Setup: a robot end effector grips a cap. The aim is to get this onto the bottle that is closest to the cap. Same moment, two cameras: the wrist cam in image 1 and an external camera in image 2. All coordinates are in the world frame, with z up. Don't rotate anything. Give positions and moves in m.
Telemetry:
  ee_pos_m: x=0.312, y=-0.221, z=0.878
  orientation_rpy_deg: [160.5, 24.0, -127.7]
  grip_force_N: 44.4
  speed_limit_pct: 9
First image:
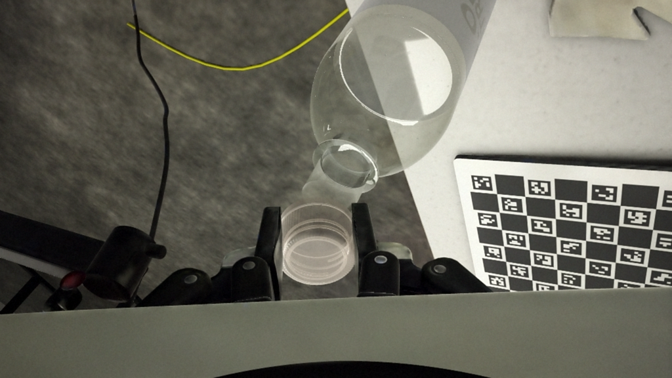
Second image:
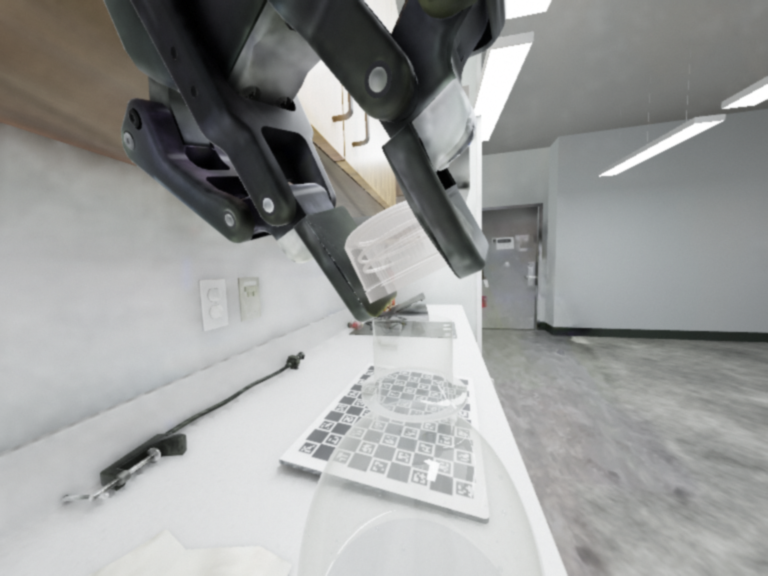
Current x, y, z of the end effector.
x=0.312, y=-0.221, z=0.878
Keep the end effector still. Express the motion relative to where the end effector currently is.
x=0.000, y=0.000, z=0.000
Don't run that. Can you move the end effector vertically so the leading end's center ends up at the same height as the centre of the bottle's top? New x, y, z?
x=0.312, y=-0.221, z=0.848
